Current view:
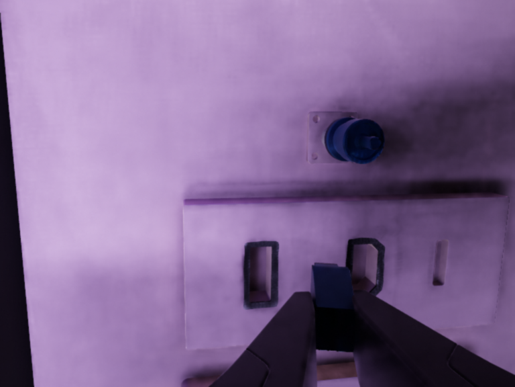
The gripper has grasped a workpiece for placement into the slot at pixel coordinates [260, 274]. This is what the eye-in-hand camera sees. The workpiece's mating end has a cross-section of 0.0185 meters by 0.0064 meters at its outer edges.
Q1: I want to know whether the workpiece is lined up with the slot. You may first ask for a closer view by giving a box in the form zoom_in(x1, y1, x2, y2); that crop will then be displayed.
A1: zoom_in(210, 207, 390, 387)
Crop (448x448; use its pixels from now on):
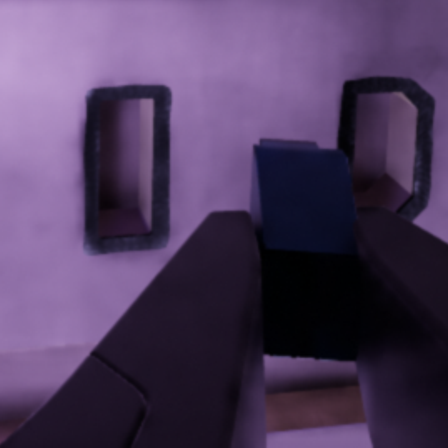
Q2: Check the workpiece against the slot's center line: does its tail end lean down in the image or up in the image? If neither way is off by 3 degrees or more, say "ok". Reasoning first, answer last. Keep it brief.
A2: Leading end at (283, 220)
20 mm back along its center line: (303, 282)
If it were straight, that would be at (352, 306)
The difference has a component of 24.4 px up in the image
At about 9.75 px/mm, that's 24.4 / 9.75 = 2.5 mm
Its tail end leans asin(2.5 / 20) = 7° that way, so its leading end points down in the image
Answer: up
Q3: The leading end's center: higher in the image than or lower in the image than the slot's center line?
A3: higher
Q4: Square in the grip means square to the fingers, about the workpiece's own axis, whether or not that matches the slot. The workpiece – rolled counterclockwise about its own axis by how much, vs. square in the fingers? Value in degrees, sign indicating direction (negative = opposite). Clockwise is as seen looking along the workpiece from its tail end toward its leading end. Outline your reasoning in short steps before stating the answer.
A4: Across its leading end, its midline runs from (255, 218) to (311, 222)
Square in the fingers, that would run from (255, 221) to (311, 219)
So it's rolled about 6° clockwise
Answer: -6
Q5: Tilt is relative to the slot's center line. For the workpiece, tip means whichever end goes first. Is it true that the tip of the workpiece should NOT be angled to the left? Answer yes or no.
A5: no
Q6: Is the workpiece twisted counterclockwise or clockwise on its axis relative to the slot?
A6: clockwise
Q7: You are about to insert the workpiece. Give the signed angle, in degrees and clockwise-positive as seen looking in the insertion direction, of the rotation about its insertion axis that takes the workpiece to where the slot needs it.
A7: -2°
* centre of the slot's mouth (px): (126, 169)
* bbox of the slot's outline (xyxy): [97, 97, 155, 239]
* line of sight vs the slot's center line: 24 degrees
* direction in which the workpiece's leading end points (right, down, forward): [0.06, -0.06, 1.00]
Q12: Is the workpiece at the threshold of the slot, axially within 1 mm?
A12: no
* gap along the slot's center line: 23.2 mm
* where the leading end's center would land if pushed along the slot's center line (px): (226, 149)
